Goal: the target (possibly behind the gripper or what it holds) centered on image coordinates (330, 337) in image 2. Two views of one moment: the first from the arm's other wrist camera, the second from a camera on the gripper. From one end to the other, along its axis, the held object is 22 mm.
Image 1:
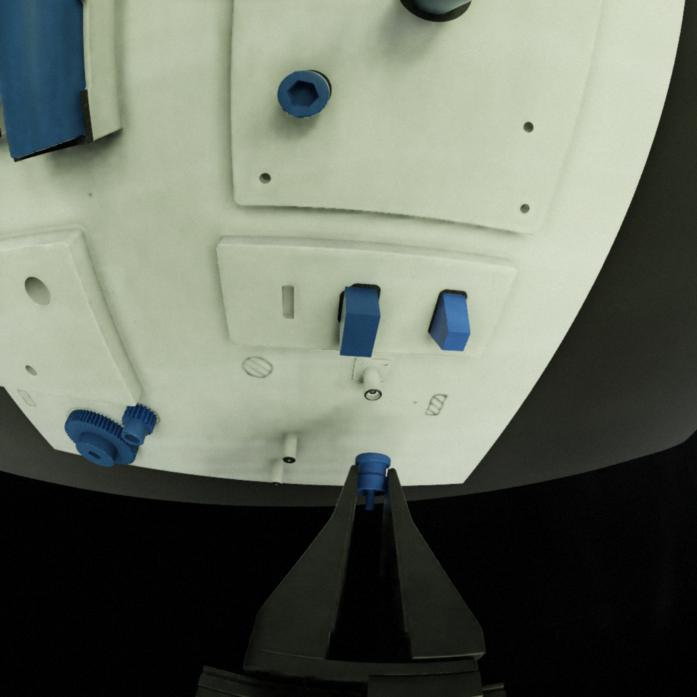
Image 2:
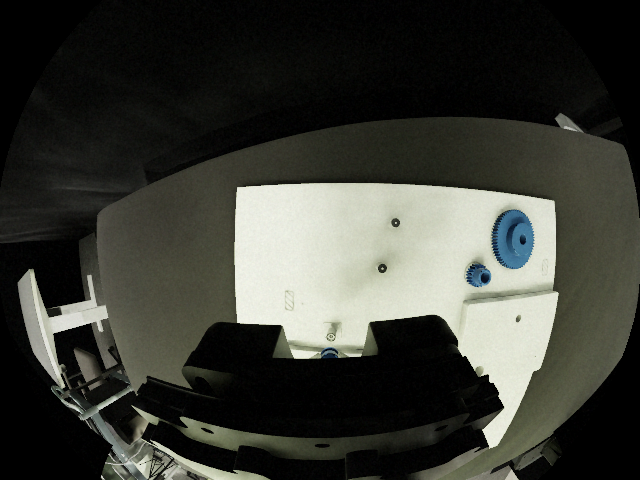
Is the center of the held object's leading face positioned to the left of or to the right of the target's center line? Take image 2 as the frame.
right

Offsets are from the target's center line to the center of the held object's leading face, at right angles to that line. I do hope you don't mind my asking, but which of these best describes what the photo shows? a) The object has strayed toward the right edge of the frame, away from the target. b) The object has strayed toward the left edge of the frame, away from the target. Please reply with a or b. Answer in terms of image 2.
a

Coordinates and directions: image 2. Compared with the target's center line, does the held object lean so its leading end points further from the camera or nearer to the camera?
further

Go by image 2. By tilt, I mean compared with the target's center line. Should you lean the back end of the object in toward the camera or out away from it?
away
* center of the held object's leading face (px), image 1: (373, 458)
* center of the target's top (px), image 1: (373, 395)
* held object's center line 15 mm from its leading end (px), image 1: (370, 492)
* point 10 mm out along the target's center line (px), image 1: (374, 412)
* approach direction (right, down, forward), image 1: [-0.02, -0.69, 0.72]
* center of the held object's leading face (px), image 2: (329, 355)
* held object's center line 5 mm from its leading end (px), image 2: (329, 357)
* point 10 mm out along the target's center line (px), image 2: (329, 342)
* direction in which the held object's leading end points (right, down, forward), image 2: [0.03, 0.19, 0.98]
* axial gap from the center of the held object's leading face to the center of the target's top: 0.0335 m
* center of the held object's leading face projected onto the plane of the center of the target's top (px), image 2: (333, 337)
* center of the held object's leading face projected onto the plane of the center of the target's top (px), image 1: (368, 395)
